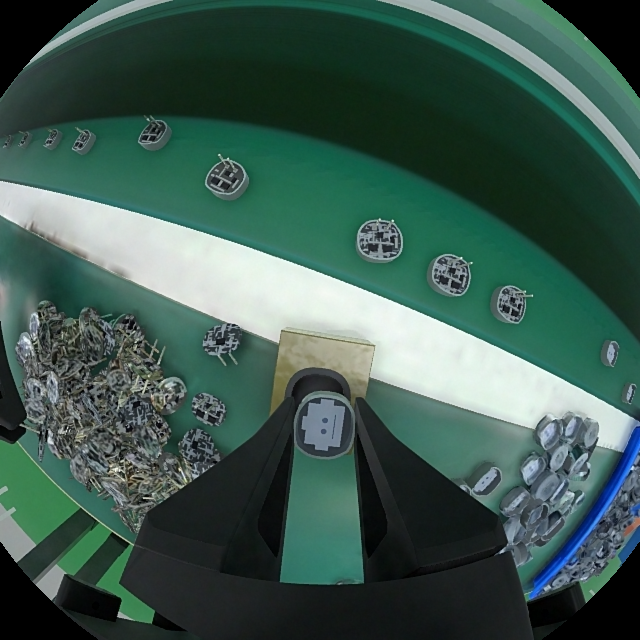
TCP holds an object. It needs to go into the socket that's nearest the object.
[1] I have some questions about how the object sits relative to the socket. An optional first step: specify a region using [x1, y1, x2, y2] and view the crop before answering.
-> [270, 350, 390, 470]
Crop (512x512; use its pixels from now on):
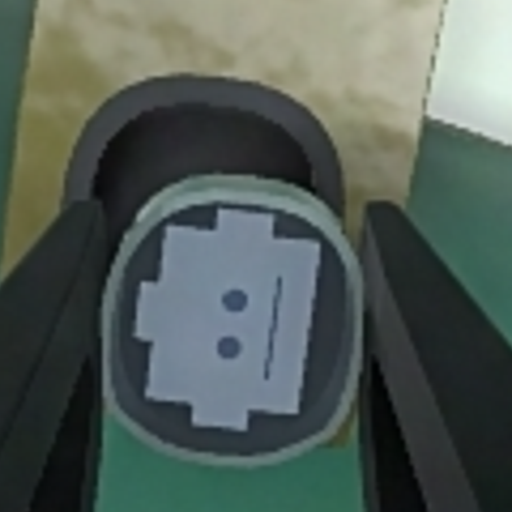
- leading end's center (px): [232, 307]
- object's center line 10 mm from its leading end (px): [231, 335]
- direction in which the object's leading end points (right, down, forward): [0.02, 0.10, 0.99]
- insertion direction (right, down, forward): [0.01, -0.04, 1.00]
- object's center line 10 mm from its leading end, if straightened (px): [233, 348]
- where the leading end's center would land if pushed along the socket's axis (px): [231, 228]
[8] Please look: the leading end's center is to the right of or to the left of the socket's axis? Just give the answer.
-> right
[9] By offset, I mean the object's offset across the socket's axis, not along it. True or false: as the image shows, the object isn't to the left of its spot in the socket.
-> True
